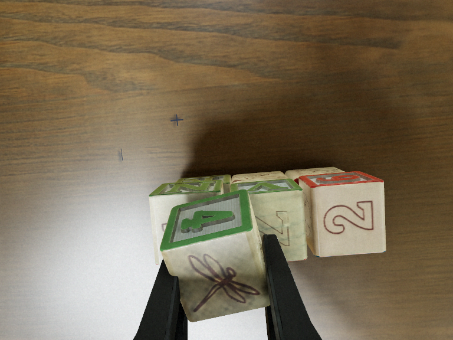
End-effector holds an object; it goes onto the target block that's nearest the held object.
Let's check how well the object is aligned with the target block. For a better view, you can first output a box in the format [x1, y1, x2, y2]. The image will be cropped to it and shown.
[90, 80, 350, 340]
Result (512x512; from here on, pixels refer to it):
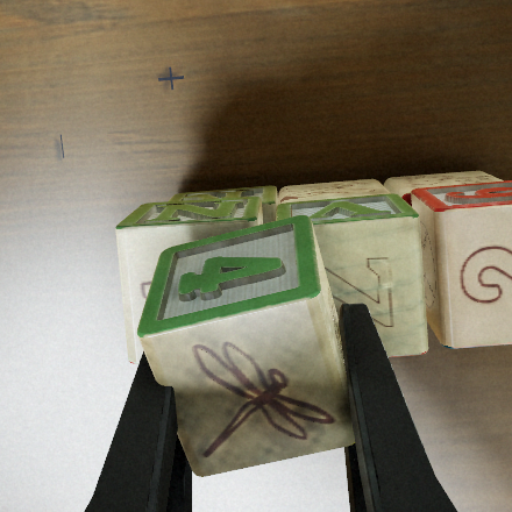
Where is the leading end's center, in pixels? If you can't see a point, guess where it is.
(255, 295)
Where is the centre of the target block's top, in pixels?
(190, 293)
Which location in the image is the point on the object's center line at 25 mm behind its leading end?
(252, 373)
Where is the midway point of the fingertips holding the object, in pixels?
(261, 324)
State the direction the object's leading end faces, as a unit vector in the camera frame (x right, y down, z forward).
[0.00, -0.37, 0.93]
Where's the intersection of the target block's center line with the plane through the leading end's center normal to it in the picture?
(186, 301)
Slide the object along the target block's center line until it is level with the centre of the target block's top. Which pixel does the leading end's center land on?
(256, 287)
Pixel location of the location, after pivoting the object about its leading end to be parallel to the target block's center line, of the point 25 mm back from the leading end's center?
(248, 340)
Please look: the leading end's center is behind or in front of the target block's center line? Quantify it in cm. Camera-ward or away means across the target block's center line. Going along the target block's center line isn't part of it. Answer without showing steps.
In front, 0.5 cm
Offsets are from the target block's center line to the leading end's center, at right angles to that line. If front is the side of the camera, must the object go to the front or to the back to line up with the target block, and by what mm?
To the back, 5 mm.
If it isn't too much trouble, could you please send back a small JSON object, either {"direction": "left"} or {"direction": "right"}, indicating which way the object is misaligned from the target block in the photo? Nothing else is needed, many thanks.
{"direction": "right"}
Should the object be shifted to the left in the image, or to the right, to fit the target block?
It should be shifted to the left.
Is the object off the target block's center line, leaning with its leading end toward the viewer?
Yes
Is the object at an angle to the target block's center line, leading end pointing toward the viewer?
Yes
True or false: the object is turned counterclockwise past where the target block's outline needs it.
True
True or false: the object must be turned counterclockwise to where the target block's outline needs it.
False
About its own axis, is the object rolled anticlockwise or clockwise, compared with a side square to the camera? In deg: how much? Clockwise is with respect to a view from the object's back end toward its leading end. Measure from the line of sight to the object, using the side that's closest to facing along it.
Anticlockwise, 17 degrees
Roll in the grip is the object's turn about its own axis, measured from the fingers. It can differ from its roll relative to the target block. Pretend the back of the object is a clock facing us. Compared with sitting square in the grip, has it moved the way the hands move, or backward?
It has moved backward, 12°.
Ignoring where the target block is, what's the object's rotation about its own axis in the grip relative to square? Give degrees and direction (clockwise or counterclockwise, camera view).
12° counterclockwise
